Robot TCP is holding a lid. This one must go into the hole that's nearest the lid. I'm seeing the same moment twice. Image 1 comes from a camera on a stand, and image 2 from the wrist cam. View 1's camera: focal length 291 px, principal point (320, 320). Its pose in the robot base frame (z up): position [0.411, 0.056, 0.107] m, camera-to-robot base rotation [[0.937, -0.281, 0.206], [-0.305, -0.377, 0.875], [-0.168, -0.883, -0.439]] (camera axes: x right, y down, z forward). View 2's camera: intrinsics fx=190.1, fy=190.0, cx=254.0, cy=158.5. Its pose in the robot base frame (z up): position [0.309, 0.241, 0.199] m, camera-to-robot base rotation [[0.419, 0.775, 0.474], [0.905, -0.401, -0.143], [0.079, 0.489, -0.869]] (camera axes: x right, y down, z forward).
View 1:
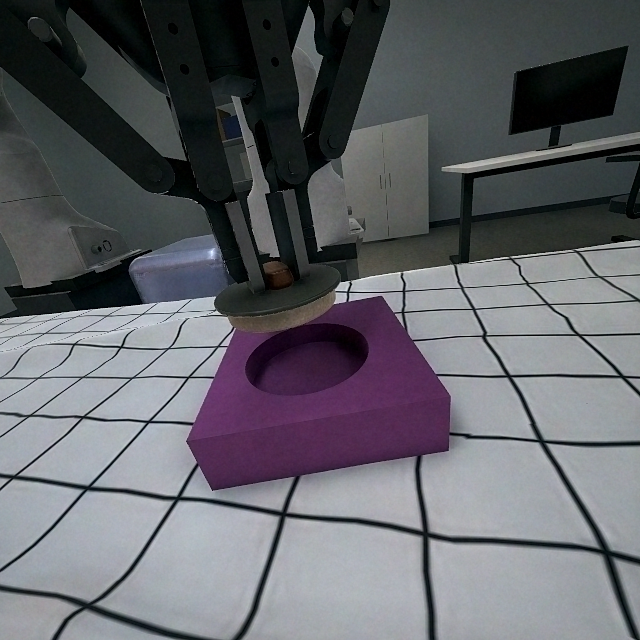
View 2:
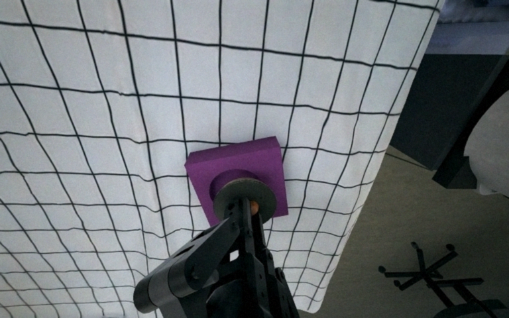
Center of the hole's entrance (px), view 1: (306, 352)
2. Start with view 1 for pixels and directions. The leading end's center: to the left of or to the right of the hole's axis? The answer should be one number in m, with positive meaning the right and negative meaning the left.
-0.0058
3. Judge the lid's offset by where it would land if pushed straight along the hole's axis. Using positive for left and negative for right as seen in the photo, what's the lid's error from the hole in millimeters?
+5.8 mm
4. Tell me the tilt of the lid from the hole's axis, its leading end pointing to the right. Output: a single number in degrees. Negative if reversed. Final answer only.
0
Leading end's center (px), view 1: (283, 306)
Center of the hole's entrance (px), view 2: (236, 191)
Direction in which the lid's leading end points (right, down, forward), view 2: [-0.08, -0.48, 0.87]
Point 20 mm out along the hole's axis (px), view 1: (298, 317)
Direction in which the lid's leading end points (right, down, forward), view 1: [0.18, 0.88, 0.43]
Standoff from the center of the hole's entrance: 0.0224 m
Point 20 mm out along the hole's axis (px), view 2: (236, 204)
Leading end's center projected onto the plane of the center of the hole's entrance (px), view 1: (292, 345)
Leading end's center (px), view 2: (244, 198)
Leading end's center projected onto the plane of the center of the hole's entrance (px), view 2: (244, 185)
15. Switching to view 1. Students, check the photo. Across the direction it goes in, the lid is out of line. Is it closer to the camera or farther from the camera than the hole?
Farther
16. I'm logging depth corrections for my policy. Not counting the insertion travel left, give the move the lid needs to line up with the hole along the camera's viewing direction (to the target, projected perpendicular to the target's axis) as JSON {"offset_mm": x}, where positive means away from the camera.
{"offset_mm": -10.8}
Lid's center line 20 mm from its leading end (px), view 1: (273, 267)
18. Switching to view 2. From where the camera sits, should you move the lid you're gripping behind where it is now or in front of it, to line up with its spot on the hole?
Behind
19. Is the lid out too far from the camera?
No
